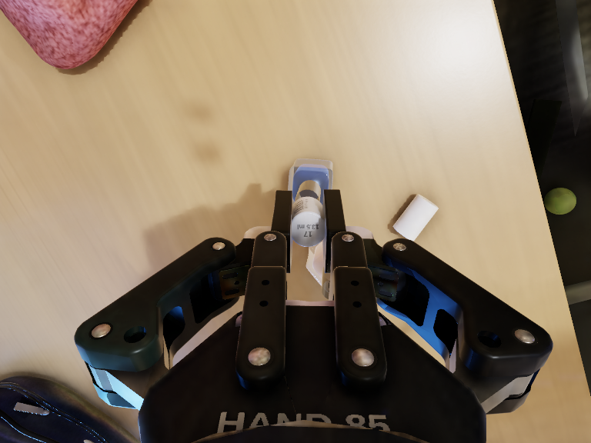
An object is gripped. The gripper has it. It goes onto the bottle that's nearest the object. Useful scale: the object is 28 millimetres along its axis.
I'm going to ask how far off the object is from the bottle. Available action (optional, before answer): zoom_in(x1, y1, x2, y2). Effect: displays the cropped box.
zoom_in(260, 160, 360, 260)
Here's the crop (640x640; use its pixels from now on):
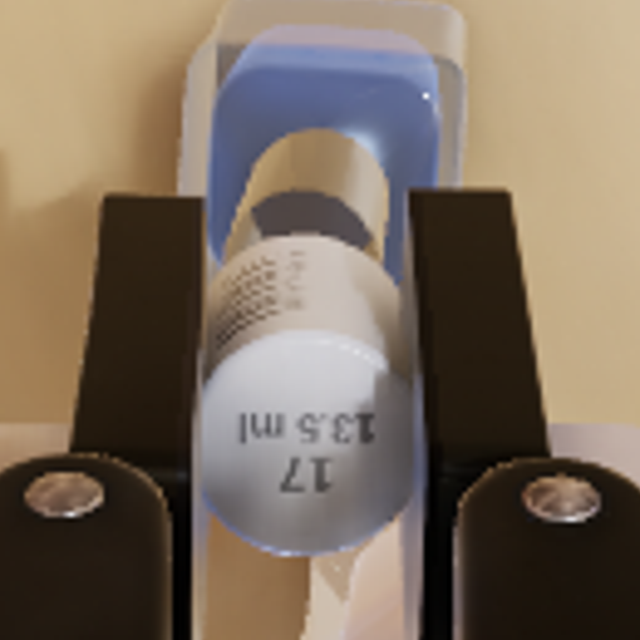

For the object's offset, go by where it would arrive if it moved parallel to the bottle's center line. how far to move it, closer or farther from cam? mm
closer, 2.9 mm

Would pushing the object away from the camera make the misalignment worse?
Yes

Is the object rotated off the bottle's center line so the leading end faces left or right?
Left

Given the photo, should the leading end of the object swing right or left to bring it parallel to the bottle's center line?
Right

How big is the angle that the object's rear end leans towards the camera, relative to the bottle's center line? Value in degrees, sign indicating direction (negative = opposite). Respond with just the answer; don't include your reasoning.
1
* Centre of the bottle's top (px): (301, 264)
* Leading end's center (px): (301, 339)
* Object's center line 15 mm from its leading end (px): (304, 394)
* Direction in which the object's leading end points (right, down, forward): [0.02, -0.29, 0.96]

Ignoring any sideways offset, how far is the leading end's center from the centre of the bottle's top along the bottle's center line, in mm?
Can't tell exactly when looking along the axis: about 1 to 23 mm. A side view would settle it.
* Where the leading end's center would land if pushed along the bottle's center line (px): (310, 301)
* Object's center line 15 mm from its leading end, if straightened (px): (289, 395)
